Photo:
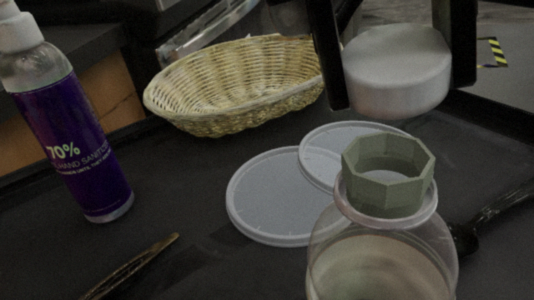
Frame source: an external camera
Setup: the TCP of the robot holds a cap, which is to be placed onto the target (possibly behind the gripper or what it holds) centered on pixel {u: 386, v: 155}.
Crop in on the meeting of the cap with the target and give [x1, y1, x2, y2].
[260, 0, 520, 260]
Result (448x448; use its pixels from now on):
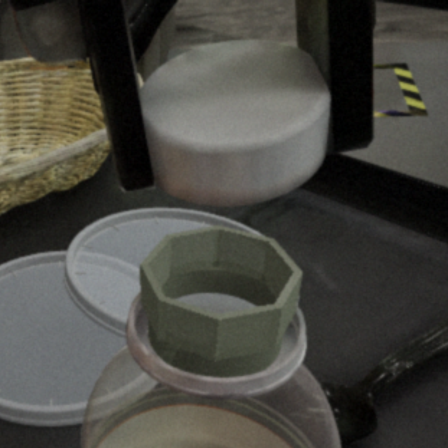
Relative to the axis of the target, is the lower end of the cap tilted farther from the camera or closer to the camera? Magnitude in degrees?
Farther, 13 degrees
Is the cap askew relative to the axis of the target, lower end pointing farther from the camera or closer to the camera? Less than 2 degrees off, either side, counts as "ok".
Farther
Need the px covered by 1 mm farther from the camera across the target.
3.2
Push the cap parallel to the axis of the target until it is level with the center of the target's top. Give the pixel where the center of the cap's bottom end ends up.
(225, 211)
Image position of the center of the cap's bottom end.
(230, 146)
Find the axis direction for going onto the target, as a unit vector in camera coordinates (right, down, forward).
[0.14, 0.80, 0.59]
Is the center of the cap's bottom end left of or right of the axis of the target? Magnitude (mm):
Right, 0.5 mm
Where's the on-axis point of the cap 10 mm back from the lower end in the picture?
(229, 105)
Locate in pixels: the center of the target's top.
(218, 267)
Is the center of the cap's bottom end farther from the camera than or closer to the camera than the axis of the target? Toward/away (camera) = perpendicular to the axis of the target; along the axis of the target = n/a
Farther
